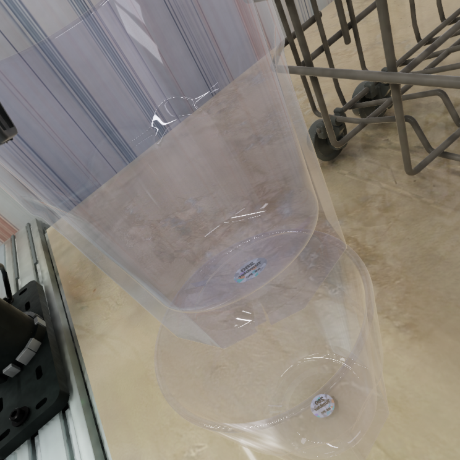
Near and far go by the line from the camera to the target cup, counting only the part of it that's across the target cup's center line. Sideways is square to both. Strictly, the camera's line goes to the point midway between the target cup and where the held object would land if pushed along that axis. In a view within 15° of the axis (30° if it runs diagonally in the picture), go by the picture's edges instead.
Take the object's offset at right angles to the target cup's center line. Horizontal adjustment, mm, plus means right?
-8 mm

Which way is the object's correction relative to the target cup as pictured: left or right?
Left

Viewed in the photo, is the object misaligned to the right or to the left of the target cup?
Right

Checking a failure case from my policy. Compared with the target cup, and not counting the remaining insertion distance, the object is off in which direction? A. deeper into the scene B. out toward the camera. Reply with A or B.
A

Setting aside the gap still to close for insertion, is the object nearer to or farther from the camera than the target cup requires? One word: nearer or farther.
farther

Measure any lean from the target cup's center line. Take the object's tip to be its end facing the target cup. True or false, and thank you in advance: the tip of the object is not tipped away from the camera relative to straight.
True

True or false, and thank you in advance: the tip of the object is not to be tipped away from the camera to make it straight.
False

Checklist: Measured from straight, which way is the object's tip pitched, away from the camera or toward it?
The tip is pitched 14.7° toward the camera.
